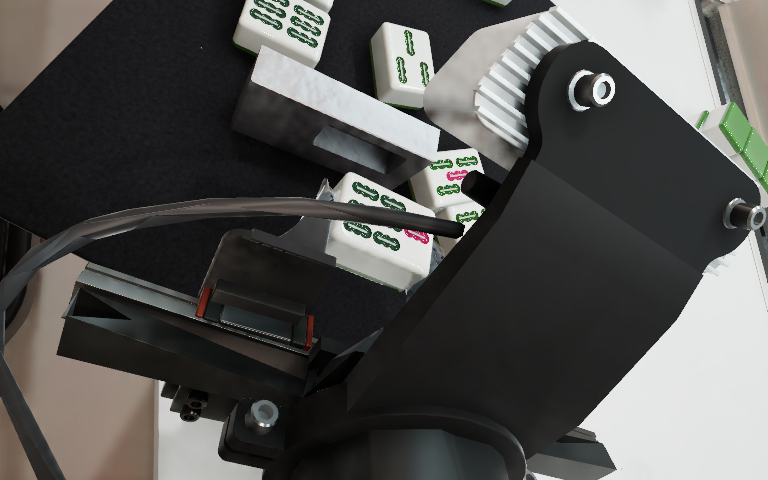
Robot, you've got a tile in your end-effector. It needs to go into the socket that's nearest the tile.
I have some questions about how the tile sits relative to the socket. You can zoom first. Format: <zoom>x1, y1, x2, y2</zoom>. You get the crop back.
<zoom>210, 70, 530, 390</zoom>
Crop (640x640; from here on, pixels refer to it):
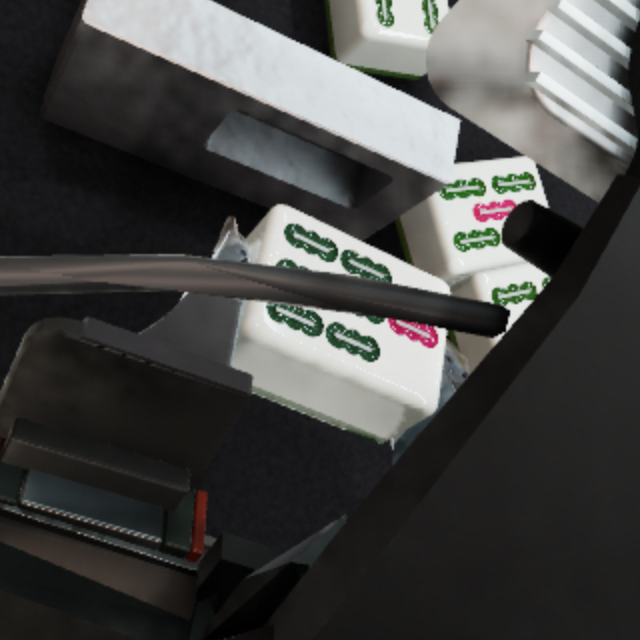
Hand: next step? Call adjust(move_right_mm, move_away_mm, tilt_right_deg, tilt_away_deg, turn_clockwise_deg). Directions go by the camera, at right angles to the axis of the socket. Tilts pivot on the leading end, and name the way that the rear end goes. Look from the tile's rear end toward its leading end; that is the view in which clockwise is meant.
adjust(-15.5, 25.7, 1, 12, 0)
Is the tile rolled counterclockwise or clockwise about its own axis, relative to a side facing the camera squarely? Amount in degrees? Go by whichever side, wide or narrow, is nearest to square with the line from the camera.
23° clockwise
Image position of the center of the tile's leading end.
(345, 264)
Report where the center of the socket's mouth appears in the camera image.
(298, 162)
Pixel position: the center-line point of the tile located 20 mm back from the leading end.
(330, 340)
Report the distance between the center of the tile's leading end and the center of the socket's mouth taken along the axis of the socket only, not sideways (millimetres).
37
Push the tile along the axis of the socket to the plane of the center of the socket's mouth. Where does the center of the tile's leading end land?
(372, 121)
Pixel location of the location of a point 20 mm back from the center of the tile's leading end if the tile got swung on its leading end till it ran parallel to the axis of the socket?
(329, 349)
